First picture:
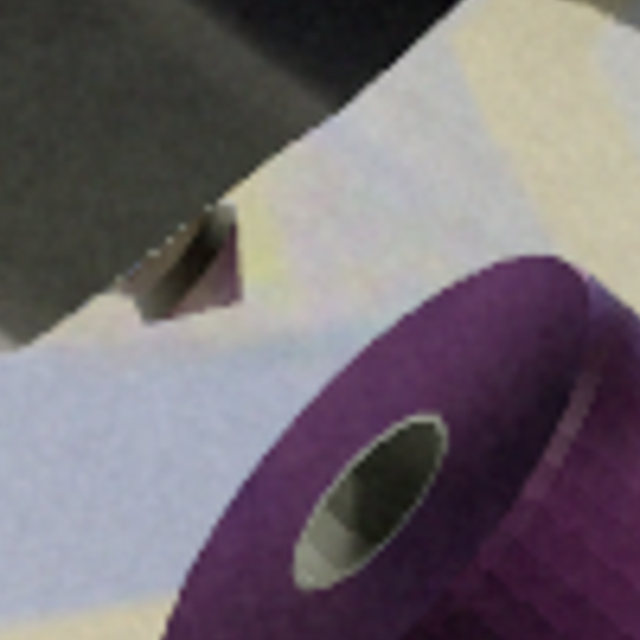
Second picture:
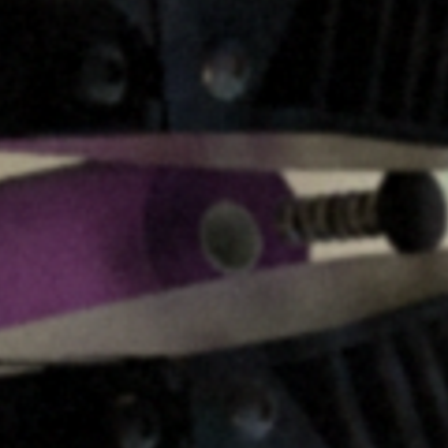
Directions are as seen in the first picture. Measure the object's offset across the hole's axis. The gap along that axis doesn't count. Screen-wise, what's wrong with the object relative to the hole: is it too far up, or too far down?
It's too far up on the screen.
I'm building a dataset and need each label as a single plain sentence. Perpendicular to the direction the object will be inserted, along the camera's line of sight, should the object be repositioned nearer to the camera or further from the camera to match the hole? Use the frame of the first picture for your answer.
It should be repositioned further from the camera.
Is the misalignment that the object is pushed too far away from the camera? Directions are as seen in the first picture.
No
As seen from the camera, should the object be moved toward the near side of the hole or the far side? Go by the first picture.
far
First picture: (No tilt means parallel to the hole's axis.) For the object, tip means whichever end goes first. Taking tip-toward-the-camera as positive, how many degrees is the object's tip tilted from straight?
7 degrees
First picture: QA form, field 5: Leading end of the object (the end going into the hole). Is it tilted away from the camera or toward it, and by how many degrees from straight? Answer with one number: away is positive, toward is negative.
-7°
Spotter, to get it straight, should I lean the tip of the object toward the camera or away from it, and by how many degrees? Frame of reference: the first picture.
Away from the camera, 7°
